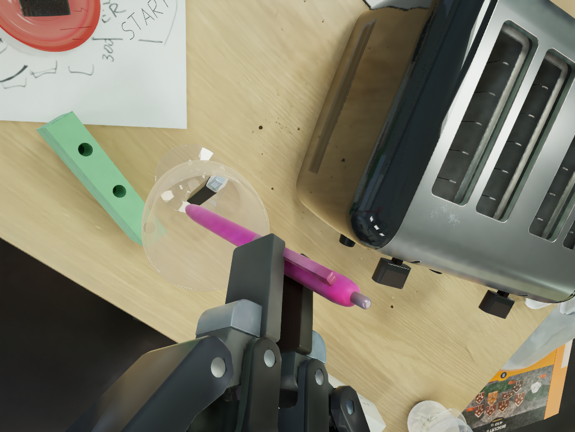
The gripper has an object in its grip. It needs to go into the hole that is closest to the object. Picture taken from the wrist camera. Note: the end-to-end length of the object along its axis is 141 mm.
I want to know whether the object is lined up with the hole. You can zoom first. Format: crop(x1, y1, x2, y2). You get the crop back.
crop(50, 130, 260, 340)
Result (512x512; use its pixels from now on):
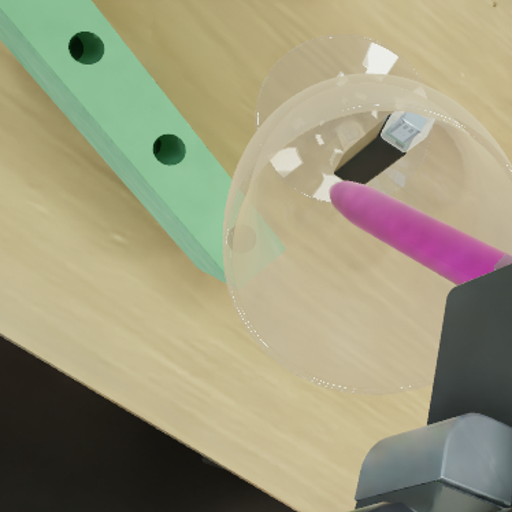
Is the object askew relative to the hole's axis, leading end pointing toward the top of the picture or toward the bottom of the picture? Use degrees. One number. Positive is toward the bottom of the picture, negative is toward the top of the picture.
-6
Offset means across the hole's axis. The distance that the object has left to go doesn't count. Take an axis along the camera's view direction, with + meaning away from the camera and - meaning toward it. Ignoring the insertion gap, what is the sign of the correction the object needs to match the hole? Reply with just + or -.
+
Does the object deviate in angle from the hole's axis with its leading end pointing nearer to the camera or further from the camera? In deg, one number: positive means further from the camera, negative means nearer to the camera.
2
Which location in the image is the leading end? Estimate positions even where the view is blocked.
(334,190)
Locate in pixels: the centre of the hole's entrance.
(169,149)
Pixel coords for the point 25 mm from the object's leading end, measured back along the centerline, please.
(377,213)
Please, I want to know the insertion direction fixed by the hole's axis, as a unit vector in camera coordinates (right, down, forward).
[-0.65, -0.14, 0.75]
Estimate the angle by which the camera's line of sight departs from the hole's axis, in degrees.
17
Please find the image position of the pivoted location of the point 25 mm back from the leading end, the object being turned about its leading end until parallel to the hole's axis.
(384,203)
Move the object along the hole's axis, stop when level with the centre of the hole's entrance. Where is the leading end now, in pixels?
(153,142)
